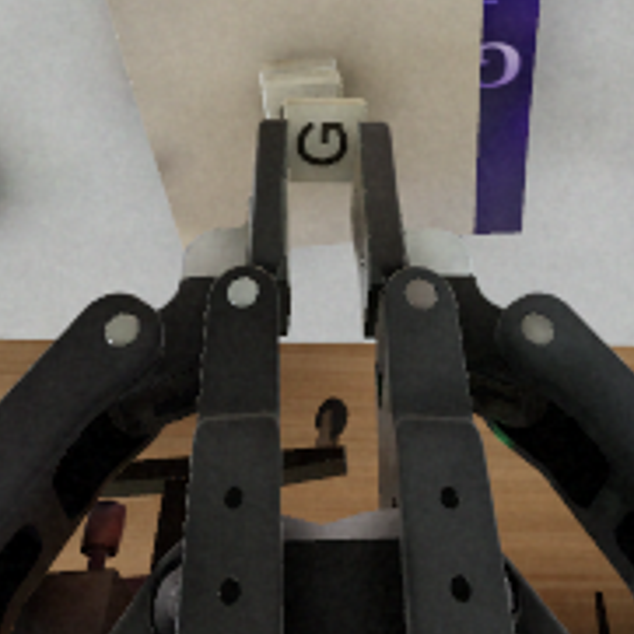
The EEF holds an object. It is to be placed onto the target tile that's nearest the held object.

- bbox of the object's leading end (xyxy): [281, 96, 365, 176]
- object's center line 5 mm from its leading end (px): (324, 144)
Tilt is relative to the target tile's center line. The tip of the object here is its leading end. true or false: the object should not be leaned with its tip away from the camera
true
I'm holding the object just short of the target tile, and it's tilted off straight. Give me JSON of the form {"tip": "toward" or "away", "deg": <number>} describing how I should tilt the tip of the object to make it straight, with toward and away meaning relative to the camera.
{"tip": "toward", "deg": 25}
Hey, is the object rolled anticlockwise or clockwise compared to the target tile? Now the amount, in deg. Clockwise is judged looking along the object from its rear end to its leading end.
clockwise, 7 deg
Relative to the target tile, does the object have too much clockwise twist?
Yes.
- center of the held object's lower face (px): (323, 137)
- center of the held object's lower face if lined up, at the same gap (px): (303, 143)
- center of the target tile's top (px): (304, 115)
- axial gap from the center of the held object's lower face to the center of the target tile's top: 10 mm
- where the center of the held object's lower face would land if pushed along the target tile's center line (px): (323, 108)
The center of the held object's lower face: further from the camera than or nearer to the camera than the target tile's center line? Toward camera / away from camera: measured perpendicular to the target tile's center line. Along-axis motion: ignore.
nearer
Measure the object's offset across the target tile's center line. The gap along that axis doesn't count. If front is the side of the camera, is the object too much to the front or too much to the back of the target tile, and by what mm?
Too much to the front, 2 mm.
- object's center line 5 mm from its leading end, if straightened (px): (323, 152)
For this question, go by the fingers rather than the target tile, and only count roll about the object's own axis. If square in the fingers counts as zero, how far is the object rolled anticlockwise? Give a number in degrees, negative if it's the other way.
-1
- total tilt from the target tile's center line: 25 deg
